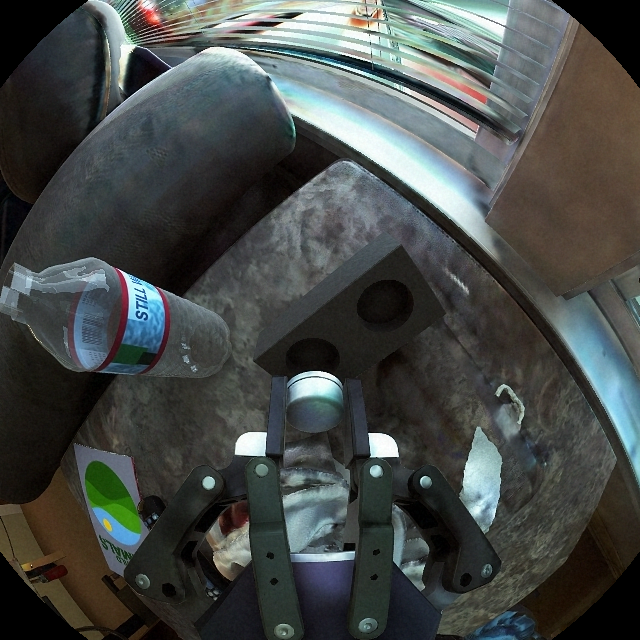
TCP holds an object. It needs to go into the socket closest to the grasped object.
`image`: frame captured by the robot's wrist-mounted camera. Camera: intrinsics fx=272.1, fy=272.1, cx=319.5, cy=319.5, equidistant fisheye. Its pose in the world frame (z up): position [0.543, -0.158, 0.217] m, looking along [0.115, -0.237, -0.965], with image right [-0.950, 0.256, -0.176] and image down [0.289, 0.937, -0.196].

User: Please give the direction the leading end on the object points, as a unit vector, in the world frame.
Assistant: [0.01, -0.70, -0.72]
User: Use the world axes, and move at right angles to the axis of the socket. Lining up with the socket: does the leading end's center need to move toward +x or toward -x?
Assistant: -x
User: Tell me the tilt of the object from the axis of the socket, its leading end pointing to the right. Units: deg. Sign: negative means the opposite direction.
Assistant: -1
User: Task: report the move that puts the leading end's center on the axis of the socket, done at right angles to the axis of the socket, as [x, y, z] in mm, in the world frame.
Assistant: [-1.0, -2.1, 2.0]
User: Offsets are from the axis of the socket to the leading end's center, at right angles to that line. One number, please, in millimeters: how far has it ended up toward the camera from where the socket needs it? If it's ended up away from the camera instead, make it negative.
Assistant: -3.1 mm
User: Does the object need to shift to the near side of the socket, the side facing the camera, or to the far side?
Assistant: near
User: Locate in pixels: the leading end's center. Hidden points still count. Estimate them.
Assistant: (314, 392)
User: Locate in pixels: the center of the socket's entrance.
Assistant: (312, 360)
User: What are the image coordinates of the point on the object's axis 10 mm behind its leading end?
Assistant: (314, 408)
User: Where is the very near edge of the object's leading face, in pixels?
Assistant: (313, 370)
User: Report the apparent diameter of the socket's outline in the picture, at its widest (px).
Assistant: 55
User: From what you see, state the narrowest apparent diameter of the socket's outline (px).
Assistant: 42
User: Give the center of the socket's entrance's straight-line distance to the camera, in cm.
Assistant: 14.8 cm
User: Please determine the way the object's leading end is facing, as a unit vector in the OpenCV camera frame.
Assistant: [-0.06, -0.51, 0.86]
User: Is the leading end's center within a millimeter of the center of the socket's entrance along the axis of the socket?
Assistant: No
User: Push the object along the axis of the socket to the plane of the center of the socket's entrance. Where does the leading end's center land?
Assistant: (312, 364)
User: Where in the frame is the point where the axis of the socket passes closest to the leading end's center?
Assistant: (314, 388)
